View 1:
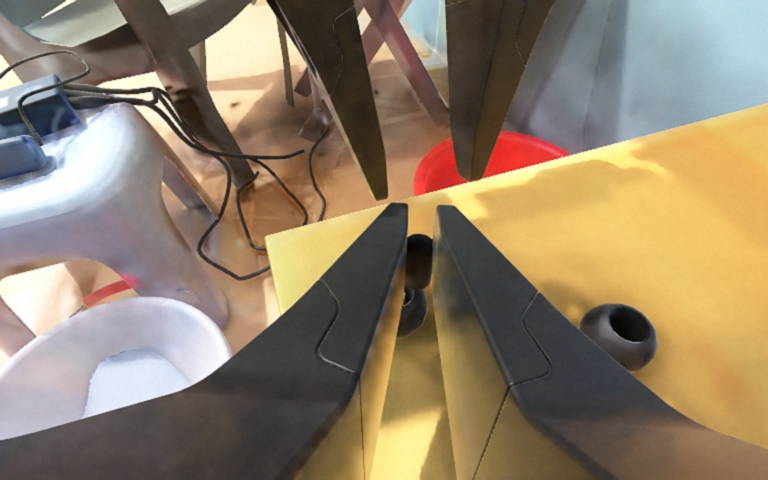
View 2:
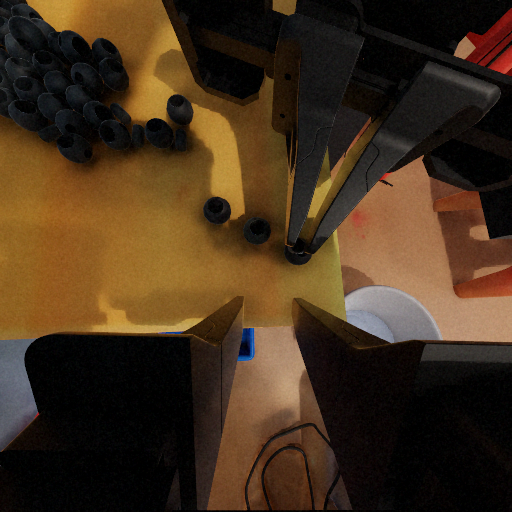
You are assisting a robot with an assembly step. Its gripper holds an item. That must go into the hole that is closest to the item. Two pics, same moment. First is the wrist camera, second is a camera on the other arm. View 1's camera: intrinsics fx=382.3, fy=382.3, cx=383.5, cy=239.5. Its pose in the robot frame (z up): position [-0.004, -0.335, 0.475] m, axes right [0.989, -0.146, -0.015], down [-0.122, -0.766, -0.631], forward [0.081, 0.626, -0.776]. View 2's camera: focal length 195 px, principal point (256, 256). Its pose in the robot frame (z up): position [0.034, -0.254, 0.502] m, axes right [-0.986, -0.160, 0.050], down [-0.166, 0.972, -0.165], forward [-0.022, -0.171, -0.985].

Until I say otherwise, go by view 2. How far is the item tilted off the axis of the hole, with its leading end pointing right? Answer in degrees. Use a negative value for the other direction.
4

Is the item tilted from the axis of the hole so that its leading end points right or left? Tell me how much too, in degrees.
right, 4°

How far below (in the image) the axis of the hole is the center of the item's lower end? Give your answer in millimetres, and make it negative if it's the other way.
-0.5

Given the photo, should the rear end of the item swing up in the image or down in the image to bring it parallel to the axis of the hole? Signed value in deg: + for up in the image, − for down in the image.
10
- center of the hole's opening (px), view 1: (396, 291)
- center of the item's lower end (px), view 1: (416, 279)
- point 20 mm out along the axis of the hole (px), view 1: (396, 244)
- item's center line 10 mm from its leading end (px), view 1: (418, 251)
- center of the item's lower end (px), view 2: (294, 246)
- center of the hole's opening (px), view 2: (301, 249)
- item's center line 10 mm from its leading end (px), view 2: (297, 245)
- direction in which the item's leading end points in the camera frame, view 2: [0.03, 0.00, 1.00]
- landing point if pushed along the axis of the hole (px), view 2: (292, 248)
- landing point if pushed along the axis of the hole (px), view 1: (415, 287)
